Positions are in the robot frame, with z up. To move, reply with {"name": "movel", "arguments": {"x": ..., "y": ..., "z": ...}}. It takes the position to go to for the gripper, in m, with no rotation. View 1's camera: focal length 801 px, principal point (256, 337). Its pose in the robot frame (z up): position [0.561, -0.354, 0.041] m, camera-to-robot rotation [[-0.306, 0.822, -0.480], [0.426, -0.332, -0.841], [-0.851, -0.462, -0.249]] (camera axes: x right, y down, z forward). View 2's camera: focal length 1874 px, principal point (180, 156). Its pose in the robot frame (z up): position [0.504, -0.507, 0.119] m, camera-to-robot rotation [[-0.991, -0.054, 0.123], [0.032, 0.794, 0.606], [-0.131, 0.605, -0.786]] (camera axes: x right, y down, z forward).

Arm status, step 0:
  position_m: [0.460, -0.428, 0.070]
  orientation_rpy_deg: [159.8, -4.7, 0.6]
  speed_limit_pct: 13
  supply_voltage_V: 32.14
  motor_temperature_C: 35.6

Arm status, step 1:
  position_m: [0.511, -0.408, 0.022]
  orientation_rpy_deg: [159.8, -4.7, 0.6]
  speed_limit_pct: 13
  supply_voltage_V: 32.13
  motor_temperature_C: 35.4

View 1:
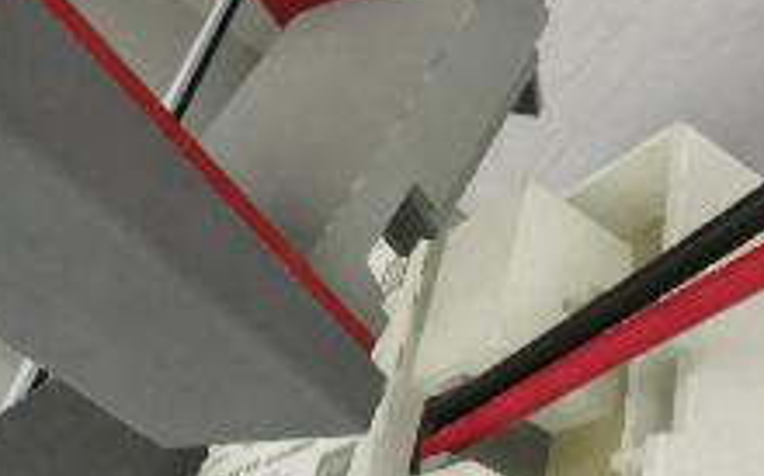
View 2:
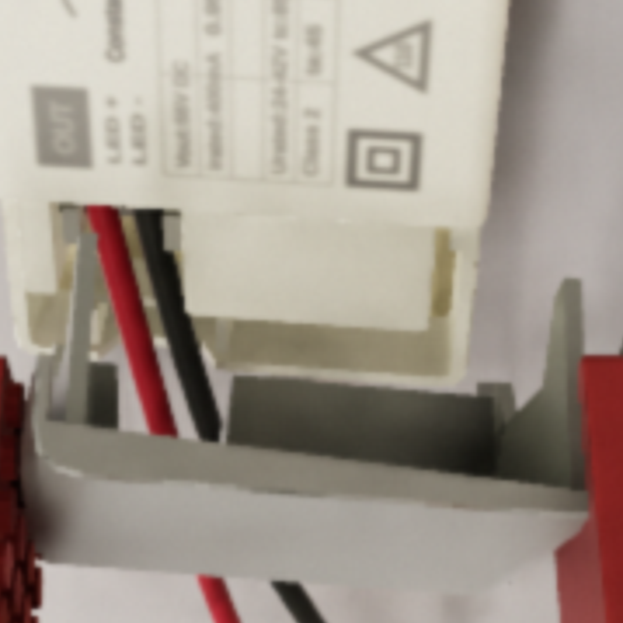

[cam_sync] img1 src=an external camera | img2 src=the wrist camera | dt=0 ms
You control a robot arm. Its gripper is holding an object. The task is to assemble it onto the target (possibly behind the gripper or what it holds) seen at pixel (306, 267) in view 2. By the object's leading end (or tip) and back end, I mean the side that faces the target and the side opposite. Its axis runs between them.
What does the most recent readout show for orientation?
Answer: [159.8, -4.7, 0.6]
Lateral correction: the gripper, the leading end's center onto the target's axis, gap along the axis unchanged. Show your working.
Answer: Now at [0.511, -0.408, 0.022]
Move by [0.000, 0.003, 0.000]
x: 0.511 + 0.000 = 0.511
y: -0.408 + 0.003 = -0.405
z: 0.022 + 0.000 = 0.022
Answer: {"name": "movel", "arguments": {"x": 0.511, "y": -0.405, "z": 0.022}}
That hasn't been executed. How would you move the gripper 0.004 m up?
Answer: {"name": "movel", "arguments": {"x": 0.511, "y": -0.408, "z": 0.026}}
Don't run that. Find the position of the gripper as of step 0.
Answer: [0.460, -0.428, 0.070]
